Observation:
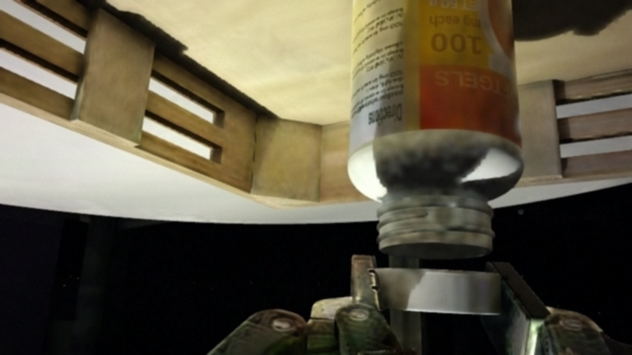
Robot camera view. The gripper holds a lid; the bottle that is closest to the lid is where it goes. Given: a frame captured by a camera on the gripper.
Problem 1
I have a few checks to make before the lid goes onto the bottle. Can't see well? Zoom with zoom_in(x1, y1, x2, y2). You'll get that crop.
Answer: zoom_in(340, 165, 530, 355)
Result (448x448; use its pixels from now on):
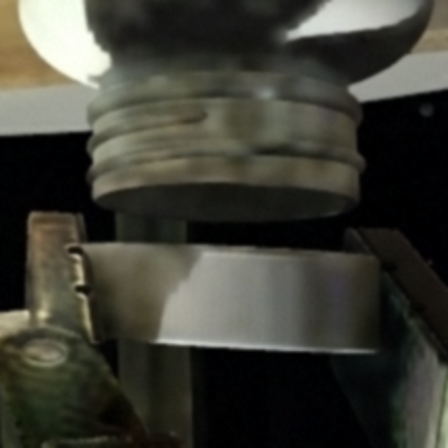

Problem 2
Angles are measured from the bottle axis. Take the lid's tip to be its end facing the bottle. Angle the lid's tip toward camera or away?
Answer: away

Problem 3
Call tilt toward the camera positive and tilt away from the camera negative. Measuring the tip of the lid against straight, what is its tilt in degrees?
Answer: +4.3°

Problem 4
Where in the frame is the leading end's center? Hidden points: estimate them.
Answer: [220, 252]

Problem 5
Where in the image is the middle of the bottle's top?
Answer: [223, 204]

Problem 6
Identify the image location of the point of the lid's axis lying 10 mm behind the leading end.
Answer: [220, 330]

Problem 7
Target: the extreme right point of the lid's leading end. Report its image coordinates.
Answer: [379, 259]

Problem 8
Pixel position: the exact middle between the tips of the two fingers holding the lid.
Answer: [204, 287]

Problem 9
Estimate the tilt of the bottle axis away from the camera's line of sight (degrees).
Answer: 81.2

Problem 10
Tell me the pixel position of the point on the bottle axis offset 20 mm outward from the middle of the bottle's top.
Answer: [226, 359]

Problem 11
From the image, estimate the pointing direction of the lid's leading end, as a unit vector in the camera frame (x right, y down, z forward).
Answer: [0.05, -0.98, 0.21]

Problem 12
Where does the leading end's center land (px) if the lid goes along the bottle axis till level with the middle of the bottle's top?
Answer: [219, 204]
